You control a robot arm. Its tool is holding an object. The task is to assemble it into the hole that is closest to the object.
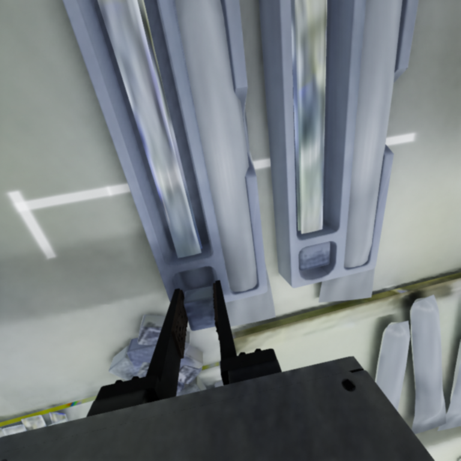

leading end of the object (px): (203, 301)
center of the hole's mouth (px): (196, 286)
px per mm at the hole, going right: 1.1
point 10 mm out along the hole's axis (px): (197, 293)
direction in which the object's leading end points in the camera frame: [-0.11, -0.38, 0.92]
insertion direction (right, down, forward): [-0.16, -0.38, 0.91]
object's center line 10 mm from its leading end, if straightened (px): (203, 309)
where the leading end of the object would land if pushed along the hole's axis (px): (203, 299)
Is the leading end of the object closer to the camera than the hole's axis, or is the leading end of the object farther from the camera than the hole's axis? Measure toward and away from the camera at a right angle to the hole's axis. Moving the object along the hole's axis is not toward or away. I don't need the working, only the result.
farther
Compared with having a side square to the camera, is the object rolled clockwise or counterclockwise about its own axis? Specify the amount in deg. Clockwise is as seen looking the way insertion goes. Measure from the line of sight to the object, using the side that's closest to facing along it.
11.8° counterclockwise
